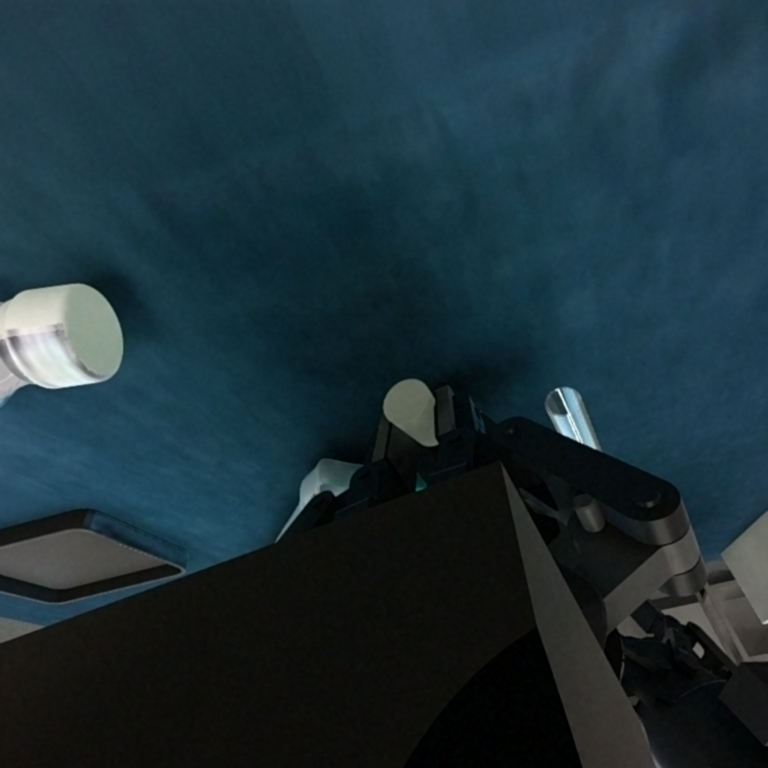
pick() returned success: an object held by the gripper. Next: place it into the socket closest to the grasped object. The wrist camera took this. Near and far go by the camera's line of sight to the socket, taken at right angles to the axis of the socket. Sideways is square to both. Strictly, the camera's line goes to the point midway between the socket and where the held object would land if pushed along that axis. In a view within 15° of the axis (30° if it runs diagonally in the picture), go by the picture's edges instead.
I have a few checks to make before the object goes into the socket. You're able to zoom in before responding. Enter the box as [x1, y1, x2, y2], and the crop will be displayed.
[370, 350, 490, 470]
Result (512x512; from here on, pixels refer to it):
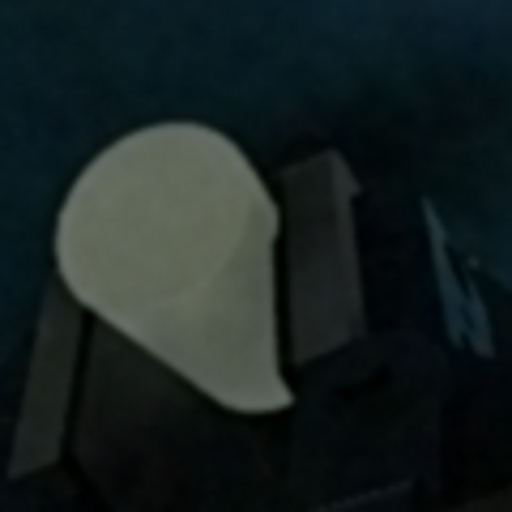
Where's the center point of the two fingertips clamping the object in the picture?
(237, 319)
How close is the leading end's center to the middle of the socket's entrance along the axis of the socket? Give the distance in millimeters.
16.9 mm
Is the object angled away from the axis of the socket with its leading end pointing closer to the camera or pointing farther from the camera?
farther
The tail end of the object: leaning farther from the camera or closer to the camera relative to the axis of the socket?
closer
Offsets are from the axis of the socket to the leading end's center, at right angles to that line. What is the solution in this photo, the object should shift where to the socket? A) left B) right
B
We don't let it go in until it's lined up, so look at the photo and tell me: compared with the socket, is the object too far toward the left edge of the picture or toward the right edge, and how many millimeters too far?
Toward the left edge, 0.8 mm
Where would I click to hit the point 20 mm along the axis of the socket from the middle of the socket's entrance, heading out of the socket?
(261, 321)
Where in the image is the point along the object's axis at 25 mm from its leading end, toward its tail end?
(160, 226)
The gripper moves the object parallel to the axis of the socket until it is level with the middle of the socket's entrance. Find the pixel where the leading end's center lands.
(335, 415)
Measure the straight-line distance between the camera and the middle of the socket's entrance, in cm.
21.2 cm
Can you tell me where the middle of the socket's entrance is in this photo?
(341, 410)
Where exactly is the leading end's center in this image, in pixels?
(268, 341)
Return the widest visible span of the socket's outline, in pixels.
197 px
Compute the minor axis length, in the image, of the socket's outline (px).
162 px
